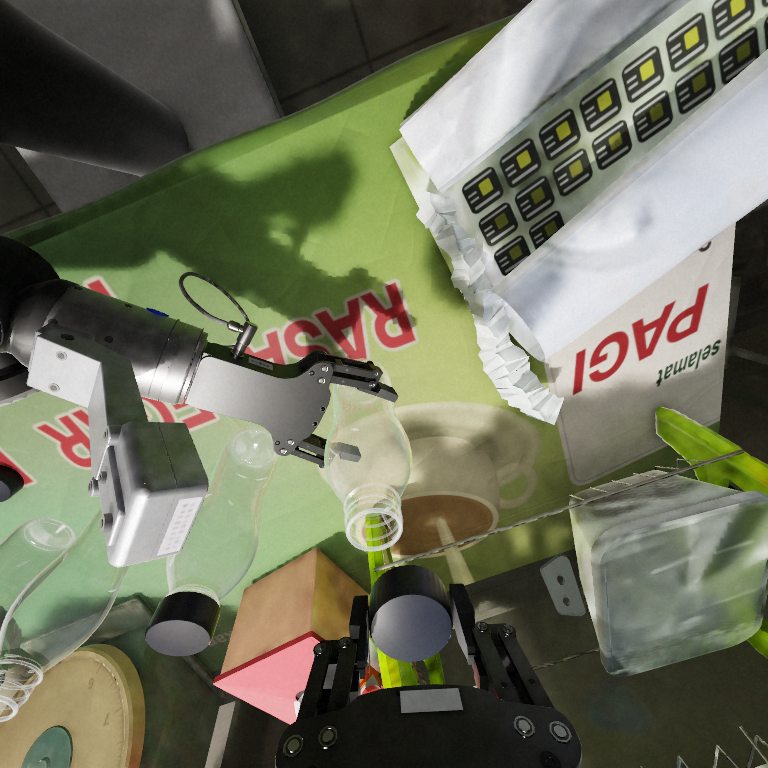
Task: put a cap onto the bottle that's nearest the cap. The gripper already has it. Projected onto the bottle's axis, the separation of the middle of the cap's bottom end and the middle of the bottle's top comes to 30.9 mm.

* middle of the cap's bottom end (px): (408, 598)
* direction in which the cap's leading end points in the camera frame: [-0.02, -0.20, 0.98]
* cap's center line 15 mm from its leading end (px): (410, 623)
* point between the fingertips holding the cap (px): (409, 605)
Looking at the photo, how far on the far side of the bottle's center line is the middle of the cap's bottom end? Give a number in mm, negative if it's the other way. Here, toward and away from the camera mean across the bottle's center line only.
17
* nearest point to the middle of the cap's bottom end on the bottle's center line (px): (379, 581)
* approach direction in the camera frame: [-0.10, -0.42, 0.90]
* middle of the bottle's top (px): (374, 531)
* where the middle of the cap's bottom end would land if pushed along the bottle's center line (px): (399, 548)
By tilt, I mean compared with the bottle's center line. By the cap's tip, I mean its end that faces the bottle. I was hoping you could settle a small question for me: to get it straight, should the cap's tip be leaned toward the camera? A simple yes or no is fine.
Yes
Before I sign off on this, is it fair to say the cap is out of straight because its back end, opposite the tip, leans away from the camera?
No
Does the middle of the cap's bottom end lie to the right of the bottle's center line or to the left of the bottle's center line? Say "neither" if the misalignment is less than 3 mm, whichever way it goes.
right
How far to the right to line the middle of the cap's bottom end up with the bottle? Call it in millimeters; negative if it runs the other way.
-13
